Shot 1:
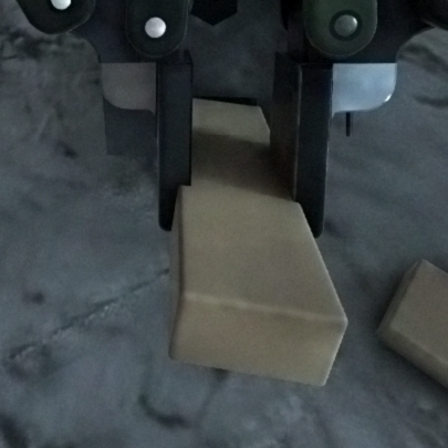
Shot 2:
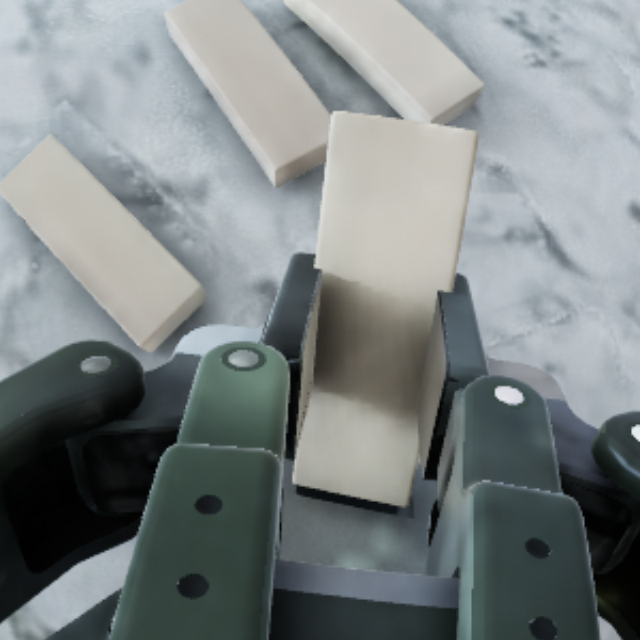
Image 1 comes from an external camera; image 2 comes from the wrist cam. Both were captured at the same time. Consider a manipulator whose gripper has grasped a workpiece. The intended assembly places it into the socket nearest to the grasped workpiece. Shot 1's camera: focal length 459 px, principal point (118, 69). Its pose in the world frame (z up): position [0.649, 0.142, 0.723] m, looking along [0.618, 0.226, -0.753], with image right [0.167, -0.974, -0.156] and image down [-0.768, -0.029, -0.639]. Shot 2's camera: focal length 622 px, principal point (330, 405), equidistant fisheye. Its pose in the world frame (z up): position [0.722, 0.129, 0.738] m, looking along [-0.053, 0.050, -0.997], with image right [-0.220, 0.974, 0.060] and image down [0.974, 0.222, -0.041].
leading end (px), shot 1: (214, 121)
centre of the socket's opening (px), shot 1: (212, 119)
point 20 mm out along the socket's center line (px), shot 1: (210, 151)
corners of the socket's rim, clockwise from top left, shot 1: (170, 95), (257, 97), (255, 143), (171, 139)
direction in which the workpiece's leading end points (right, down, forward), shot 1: [0.11, -0.35, 0.93]
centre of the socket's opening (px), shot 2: (356, 486)
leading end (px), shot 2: (355, 479)
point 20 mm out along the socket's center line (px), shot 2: (379, 408)
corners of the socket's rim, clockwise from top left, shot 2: (301, 454), (410, 477), (414, 518), (295, 494)
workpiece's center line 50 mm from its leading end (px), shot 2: (389, 254)
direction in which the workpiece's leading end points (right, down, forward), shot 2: [-0.11, 0.88, 0.45]
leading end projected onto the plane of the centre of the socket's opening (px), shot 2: (353, 485)
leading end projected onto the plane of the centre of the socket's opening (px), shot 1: (214, 119)

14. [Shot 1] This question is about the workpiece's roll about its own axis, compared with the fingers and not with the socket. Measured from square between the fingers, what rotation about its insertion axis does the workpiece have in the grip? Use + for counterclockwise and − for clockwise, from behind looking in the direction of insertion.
-7.9°

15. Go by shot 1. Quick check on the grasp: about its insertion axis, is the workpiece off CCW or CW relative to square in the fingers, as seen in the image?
CW

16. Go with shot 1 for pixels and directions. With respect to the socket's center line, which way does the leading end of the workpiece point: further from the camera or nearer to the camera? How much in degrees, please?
nearer, 0.8°

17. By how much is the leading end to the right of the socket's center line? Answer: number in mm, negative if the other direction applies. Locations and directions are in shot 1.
0.7

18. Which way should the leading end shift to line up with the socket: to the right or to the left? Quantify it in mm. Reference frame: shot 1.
left, 0.7 mm

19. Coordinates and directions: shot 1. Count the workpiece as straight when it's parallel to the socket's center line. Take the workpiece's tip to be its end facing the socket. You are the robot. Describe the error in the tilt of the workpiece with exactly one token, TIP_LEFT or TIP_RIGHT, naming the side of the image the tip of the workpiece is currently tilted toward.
TIP_LEFT

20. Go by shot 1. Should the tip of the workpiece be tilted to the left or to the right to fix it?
The tip should be tilted to the right.

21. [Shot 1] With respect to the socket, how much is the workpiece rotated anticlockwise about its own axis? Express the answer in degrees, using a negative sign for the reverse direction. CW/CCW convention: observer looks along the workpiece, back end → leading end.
-9.2

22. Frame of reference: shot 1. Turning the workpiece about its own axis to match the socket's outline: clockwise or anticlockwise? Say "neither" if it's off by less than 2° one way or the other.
anticlockwise

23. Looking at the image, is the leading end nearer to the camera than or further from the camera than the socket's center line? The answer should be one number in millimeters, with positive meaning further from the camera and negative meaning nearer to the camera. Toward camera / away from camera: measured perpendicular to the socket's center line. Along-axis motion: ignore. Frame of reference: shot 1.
-0.1
